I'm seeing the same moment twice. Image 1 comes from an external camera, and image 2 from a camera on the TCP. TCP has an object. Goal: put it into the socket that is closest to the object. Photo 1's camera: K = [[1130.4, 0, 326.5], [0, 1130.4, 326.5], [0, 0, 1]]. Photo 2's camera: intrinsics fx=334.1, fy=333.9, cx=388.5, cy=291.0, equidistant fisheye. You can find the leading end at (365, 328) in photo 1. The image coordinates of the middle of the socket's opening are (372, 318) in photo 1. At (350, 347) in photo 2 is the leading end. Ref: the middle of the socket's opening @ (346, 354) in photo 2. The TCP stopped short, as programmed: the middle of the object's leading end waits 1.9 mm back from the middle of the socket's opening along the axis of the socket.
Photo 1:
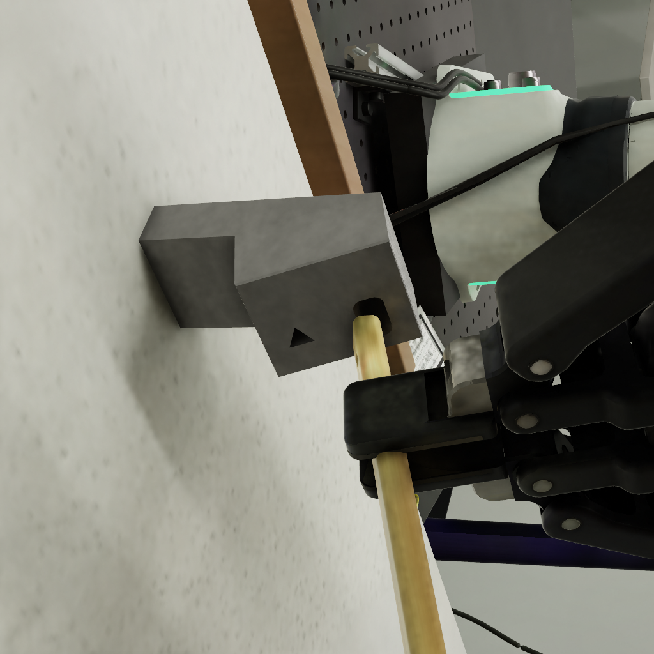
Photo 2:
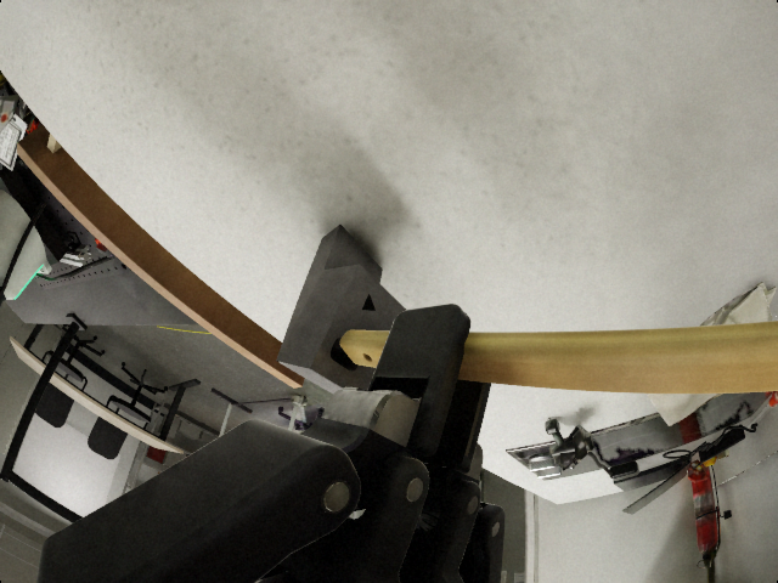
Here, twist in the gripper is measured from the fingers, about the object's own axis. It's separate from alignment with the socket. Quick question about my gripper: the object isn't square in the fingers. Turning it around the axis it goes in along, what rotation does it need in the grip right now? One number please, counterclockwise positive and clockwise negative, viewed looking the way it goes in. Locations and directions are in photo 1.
14°
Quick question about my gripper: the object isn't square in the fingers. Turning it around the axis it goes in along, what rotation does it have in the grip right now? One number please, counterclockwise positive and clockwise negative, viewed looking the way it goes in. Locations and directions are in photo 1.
-14°
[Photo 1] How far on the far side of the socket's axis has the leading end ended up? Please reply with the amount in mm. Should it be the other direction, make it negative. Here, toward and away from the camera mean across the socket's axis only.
1.7
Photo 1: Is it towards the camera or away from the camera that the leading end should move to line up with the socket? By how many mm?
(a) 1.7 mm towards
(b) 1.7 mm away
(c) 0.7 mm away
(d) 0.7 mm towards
a
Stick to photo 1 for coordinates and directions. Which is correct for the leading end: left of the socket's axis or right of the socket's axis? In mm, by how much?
2.5 mm left
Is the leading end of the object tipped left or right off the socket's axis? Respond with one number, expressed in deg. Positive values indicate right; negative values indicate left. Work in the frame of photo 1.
-2
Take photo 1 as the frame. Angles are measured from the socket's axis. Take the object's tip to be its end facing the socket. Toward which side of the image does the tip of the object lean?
Left
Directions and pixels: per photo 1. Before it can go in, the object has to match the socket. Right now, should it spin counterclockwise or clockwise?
counterclockwise
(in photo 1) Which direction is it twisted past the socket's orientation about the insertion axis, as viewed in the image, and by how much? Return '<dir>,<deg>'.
clockwise,17
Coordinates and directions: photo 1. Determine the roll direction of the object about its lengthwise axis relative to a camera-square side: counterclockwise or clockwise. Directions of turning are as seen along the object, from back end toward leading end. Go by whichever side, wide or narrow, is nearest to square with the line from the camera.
clockwise
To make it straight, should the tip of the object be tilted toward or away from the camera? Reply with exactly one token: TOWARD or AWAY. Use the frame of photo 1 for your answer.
AWAY
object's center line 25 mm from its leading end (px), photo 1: (376, 389)
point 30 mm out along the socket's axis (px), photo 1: (383, 388)
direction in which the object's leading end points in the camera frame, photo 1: [-0.10, -0.67, 0.74]
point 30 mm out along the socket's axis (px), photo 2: (409, 362)
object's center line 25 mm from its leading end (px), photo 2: (399, 351)
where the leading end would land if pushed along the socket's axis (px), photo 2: (347, 346)
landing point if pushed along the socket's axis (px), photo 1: (364, 323)
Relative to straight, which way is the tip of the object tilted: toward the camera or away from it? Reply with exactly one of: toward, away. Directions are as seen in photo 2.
away
